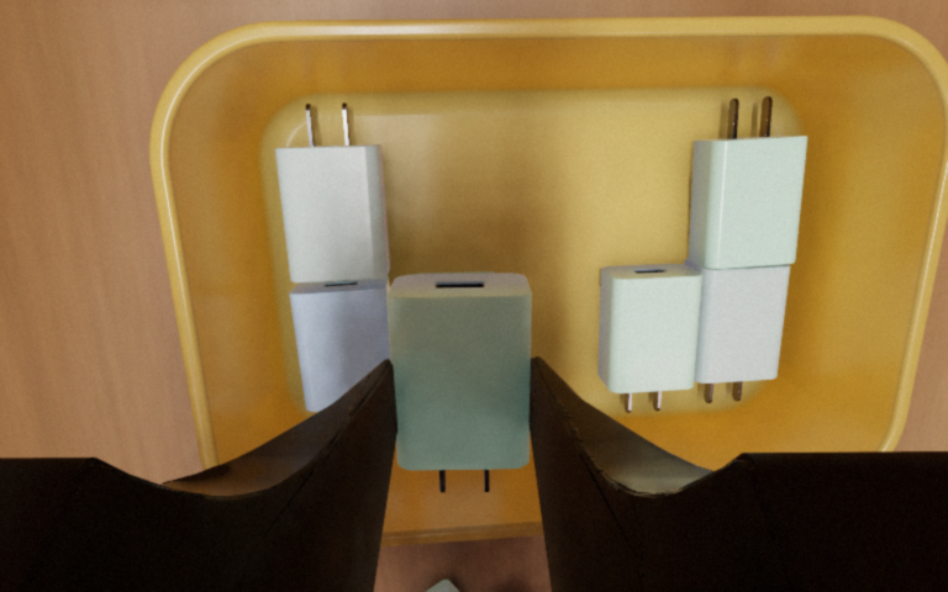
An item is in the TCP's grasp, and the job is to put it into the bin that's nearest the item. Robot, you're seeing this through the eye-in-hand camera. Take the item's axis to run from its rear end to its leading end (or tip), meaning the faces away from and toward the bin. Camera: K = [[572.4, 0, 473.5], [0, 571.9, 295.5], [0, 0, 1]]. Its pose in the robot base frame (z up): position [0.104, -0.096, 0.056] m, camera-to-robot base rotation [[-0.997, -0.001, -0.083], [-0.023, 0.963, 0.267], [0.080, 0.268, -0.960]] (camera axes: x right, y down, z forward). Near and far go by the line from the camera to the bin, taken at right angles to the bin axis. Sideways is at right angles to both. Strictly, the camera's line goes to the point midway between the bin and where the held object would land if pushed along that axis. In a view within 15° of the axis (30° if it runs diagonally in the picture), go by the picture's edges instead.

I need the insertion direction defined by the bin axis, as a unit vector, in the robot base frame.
[0.00, 0.00, -1.00]
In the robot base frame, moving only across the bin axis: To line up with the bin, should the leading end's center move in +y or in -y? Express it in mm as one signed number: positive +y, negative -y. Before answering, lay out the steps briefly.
Move right ≈ 35.5 mm, along [-0.89, -0.45, 0.00]
Move away from the camera ≈ 6.6 mm, along [-0.45, 0.89, 0.00]
y: 35.5 × -0.45 + 6.6 × 0.89 = -10.1 mm
Final answer: -10.1
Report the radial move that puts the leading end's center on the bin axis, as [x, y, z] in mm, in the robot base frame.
[-34.7, -10.0, 0.0]
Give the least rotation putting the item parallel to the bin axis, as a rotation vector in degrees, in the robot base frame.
[1, -4, 0]
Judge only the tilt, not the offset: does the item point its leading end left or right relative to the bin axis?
right
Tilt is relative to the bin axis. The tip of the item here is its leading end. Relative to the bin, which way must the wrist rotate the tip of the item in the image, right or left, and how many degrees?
Left, 4 degrees
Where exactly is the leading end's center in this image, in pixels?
x=462, y=353
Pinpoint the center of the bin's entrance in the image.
x=573, y=308
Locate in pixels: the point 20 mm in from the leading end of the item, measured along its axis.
x=461, y=382
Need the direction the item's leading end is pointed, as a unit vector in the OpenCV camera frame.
[0.00, -0.28, 0.96]
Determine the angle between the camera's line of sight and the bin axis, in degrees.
22 degrees
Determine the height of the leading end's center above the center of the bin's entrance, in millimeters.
10.9 mm
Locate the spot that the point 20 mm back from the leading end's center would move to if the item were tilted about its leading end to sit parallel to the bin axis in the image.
x=467, y=381
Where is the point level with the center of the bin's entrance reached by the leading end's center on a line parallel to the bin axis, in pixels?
x=460, y=340
